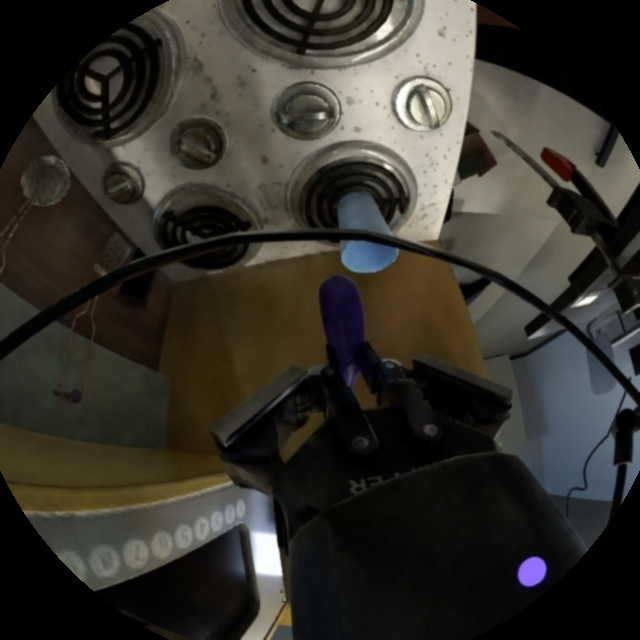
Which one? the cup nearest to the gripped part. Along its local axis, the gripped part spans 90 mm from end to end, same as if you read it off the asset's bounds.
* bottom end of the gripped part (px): (335,276)
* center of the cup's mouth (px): (370,255)
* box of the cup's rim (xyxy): [342, 235, 397, 272]
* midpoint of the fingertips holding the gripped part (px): (346,352)
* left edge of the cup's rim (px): (342,260)
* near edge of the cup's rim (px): (368,235)
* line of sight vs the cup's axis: 50.5°
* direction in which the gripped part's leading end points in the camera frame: [-0.13, -0.97, 0.22]
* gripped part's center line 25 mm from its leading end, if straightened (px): (339,304)

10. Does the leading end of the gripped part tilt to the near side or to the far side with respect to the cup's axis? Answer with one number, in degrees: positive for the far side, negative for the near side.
-13.7

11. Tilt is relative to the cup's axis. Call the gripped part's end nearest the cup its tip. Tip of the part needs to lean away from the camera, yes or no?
Yes

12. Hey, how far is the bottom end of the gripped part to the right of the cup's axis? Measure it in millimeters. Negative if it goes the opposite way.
-30.3

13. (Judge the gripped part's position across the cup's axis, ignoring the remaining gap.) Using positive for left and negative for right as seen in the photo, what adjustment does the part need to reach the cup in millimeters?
-30.3 mm
